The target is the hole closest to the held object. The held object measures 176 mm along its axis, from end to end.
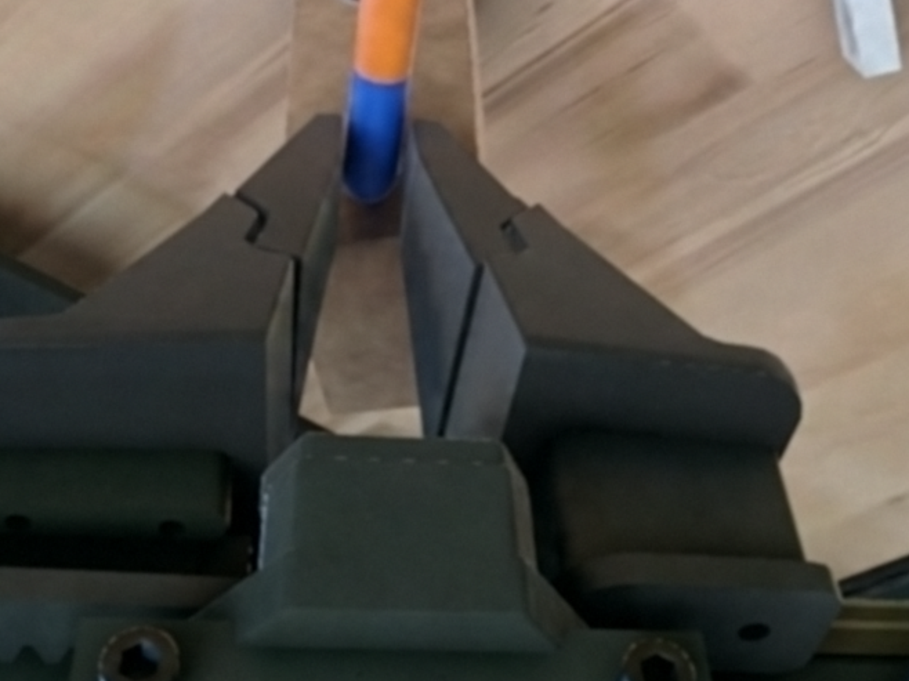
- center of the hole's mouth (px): (370, 167)
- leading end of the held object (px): (366, 196)
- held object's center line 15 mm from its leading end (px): (376, 117)
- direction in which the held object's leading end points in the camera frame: [-0.14, 0.78, 0.61]
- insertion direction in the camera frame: [0.09, 0.68, 0.72]
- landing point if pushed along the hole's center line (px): (367, 201)
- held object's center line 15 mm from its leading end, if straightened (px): (350, 127)

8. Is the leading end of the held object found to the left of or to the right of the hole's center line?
left

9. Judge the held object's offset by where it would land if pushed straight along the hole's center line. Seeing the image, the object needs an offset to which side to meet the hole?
The right

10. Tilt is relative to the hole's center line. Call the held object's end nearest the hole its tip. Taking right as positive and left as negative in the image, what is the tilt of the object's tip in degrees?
-15°

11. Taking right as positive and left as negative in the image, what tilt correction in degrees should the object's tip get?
15°

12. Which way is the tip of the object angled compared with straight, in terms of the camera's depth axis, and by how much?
Toward the camera, 6°

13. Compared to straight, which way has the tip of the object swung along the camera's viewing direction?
Toward the camera

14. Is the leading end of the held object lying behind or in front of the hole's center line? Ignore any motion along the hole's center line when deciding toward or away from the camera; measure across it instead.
in front

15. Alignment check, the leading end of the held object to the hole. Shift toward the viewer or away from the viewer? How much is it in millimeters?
6.8 mm away
